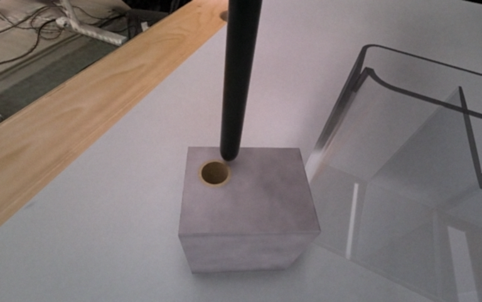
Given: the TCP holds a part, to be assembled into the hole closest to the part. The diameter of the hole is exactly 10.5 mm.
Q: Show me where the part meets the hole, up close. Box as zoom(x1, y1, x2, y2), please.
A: zoom(170, 100, 270, 200)
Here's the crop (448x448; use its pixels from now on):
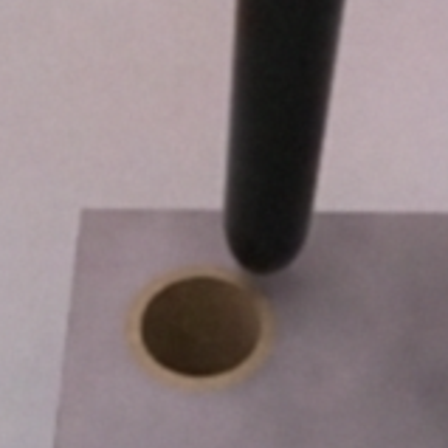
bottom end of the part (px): (262, 265)
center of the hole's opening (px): (201, 325)
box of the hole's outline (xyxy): [139, 276, 262, 378]
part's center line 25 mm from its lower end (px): (285, 46)
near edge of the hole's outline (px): (198, 378)
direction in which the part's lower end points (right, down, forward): [-0.11, 0.65, 0.76]
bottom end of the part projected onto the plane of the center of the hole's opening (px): (261, 275)
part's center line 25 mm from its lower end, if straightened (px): (276, 54)

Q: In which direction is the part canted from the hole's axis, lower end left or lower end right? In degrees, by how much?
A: left, 2°

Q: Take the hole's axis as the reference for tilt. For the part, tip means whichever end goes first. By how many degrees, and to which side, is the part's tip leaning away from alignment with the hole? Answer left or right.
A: 2 degrees, left

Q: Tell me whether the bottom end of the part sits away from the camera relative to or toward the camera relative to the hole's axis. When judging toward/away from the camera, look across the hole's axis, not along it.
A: away

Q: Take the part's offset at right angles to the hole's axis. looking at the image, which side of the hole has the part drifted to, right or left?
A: right

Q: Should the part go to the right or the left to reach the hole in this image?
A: The left

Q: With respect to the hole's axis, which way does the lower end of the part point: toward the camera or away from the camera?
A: toward

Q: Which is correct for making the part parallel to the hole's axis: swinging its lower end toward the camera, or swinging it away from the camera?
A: away
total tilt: 2°
